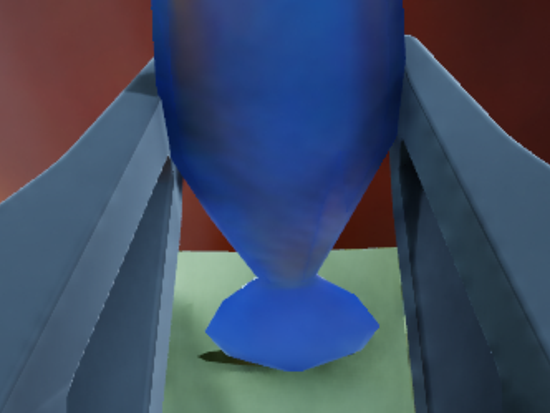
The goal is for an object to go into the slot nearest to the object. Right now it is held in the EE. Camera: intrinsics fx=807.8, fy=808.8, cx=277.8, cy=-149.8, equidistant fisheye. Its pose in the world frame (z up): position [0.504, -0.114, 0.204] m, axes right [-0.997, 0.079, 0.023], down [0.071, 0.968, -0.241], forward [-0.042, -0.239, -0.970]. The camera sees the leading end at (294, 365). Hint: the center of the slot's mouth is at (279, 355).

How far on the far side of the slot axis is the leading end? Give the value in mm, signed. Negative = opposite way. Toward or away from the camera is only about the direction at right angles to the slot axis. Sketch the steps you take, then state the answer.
Leading end at (294, 365), slot at (279, 355)
Gap along the axis ≈ 1.0 mm
Pushed straight in, it lands at (294, 366)
Its miss has a component of 13.0 px towards the camera
Scale that way ≈ 4.04 px/mm
Offset = 13.0 / 4.04 = 3.2 mm
So: -3.2
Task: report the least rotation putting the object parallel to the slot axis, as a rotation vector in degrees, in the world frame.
[2, 0, 0]
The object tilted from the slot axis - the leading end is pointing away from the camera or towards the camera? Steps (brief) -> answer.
If it were straight, the object would be seen about 22° from end-on
It's seen about 21° from end-on
Its tail end leans 22 - 21 = 1° towards the camera, so its leading end points away from the camera
So: away
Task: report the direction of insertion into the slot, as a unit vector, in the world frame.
[0.00, 0.71, -0.71]
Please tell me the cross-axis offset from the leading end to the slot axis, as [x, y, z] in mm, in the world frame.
[3.0, -2.3, -2.3]
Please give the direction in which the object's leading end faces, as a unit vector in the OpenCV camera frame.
[0.03, 0.84, 0.54]
